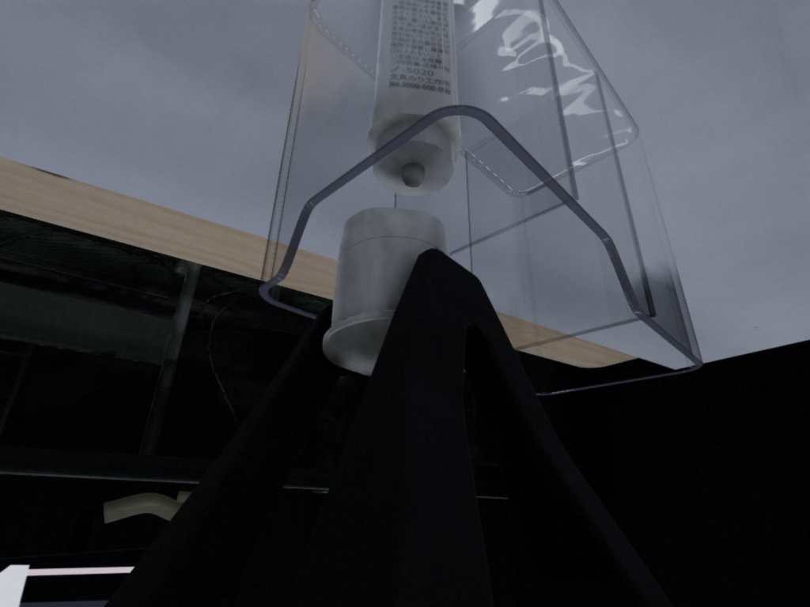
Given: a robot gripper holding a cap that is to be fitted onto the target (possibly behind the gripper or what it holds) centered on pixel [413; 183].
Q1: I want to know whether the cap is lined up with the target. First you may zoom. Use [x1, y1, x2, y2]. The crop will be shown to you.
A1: [270, 110, 520, 360]
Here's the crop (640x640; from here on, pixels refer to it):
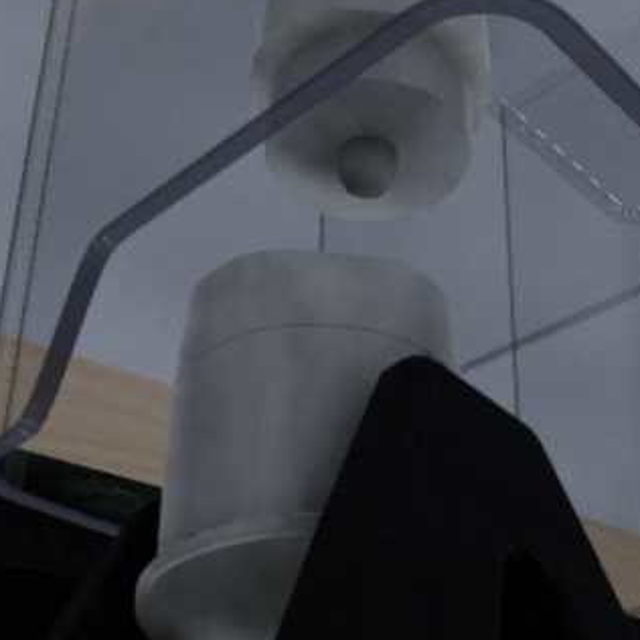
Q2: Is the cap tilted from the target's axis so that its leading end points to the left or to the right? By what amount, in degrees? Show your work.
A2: Leading end at (316, 341)
10 mm back along its center line: (316, 438)
If it were straight, that would be at (313, 445)
The difference has a component of 3.9 px to the right
At about 12.25 px/mm, that's 3.9 / 12.25 = 0.3 mm
Its tail end leans asin(0.3 / 10) = 2° that way, so its leading end points to the left
Answer: left, 2°
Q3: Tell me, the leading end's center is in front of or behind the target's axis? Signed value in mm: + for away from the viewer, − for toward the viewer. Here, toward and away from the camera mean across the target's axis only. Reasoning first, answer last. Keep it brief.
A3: Leading end at (316, 341), target at (367, 189)
Gap along the axis ≈ 16.1 mm
Pushed straight on, it lands at (321, 191)
Its miss has a component of 3.2 px away from the viewer
Scale that way ≈ 7.19 px/mm
Offset = 3.2 / 7.19 = 0.4 mm
Answer: 0.4
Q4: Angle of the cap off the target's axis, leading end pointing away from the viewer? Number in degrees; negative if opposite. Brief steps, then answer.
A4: Leading end at (316, 341)
10 mm back along its center line: (316, 438)
If it were straight, that would be at (313, 445)
The difference has a component of 5.8 px toward the viewer
At about 5.62 px/mm, that's 5.8 / 5.62 = 1.0 mm
Its tail end leans asin(1.0 / 10) = 6° that way, so its leading end points away from the viewer
Answer: 6
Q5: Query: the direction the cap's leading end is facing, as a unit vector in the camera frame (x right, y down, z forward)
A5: [-0.02, -0.86, 0.51]
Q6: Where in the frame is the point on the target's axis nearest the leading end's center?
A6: (364, 339)
